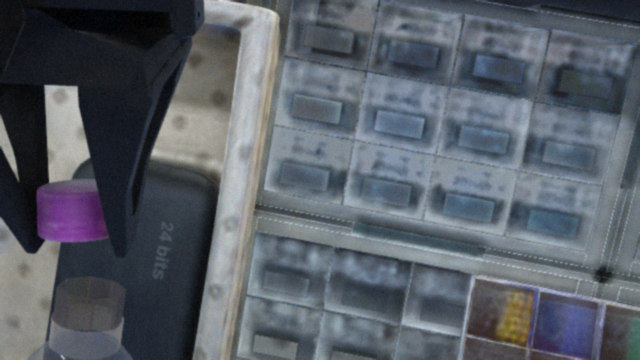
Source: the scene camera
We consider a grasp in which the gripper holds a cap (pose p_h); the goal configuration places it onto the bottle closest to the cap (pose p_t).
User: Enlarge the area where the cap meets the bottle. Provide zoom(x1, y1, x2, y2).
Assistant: zoom(10, 160, 210, 360)
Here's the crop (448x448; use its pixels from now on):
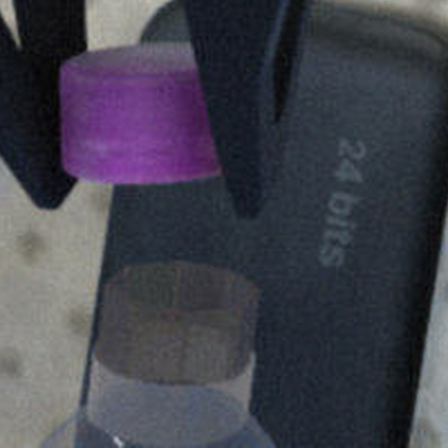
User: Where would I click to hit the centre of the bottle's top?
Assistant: (183, 286)
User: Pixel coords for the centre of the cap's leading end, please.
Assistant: (161, 160)
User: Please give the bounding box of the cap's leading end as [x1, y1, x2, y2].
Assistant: [62, 138, 257, 185]
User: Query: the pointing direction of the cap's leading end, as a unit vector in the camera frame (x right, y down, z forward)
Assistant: [0.00, 0.98, 0.19]
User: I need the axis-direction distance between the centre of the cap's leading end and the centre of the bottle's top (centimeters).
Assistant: 2.2 cm
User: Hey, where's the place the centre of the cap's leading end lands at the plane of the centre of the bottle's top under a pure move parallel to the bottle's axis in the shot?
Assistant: (147, 287)
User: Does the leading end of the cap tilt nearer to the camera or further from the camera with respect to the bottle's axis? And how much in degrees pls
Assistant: Nearer, 3 deg
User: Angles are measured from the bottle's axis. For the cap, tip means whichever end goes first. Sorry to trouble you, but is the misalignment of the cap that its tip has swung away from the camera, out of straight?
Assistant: No
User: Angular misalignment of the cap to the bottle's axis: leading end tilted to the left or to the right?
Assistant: Right
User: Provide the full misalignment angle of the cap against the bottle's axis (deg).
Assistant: 10 deg
